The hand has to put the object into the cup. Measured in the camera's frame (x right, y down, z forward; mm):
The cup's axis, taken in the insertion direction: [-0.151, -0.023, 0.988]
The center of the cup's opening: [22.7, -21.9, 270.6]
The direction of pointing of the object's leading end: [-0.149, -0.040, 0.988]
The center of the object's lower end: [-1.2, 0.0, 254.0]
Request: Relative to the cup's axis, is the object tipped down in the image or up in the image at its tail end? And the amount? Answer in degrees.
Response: Down, 1 degree
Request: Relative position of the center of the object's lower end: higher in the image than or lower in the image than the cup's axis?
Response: Lower
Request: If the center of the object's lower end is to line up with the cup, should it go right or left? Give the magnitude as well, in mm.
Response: Right, 26.2 mm
